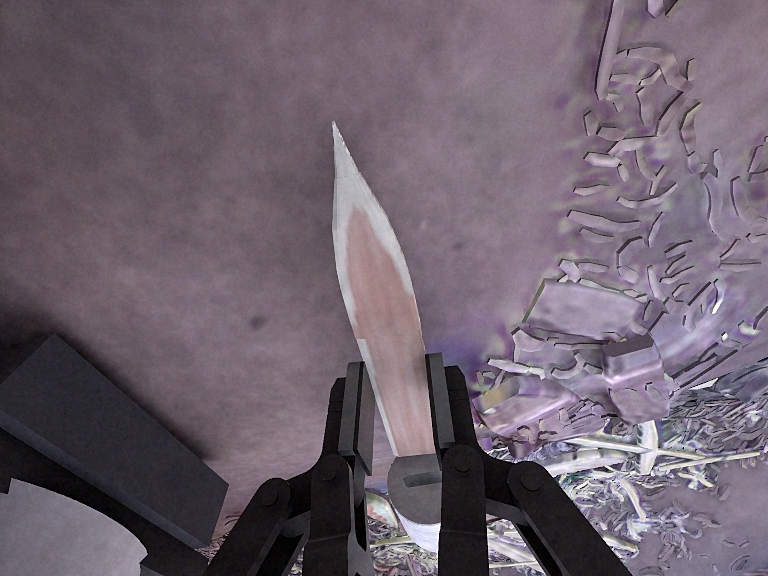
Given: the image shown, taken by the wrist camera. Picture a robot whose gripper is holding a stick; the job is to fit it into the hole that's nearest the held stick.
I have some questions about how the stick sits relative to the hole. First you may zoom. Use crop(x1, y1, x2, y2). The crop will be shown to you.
crop(310, 310, 510, 510)
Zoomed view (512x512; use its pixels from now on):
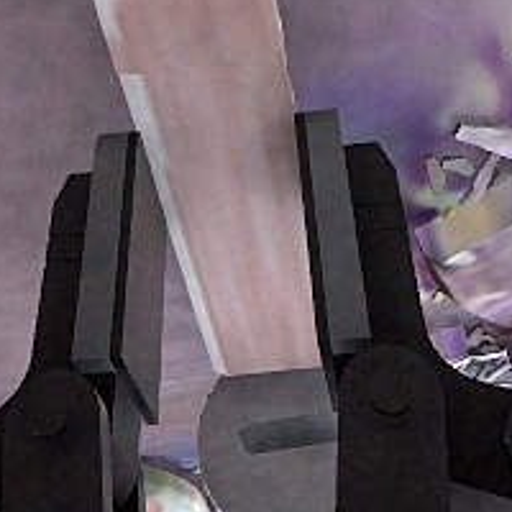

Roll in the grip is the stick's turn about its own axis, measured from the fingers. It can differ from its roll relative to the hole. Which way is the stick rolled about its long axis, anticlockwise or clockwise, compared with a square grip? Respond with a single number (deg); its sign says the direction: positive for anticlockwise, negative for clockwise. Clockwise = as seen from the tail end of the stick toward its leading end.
1

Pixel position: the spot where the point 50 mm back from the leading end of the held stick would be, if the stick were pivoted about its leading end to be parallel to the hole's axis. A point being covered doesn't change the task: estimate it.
(216, 190)

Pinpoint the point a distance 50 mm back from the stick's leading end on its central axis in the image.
(230, 172)

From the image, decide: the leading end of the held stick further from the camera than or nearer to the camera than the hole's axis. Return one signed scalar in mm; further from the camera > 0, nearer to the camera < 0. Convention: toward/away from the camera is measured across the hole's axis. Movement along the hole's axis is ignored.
4

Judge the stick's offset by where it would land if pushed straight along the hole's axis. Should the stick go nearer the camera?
Yes

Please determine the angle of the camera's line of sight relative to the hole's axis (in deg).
28°

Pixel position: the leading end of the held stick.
(278, 358)

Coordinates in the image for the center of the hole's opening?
(301, 430)

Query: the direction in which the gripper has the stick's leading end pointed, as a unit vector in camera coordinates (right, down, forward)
[0.20, 0.83, 0.52]

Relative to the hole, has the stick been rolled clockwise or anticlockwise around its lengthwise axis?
clockwise

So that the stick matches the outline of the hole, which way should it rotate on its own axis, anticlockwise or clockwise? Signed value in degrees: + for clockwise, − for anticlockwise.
-2

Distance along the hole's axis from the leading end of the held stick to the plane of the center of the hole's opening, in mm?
19 mm

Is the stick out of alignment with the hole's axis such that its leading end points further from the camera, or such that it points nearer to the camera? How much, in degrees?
nearer, 3°

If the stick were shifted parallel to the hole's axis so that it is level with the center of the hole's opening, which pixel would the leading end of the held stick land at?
(297, 409)

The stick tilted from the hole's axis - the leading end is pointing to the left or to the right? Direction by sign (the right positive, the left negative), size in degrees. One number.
-4

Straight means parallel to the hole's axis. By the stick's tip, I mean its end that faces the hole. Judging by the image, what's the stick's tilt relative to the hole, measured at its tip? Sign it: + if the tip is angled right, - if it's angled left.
-4°

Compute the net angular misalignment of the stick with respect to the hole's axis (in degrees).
5°
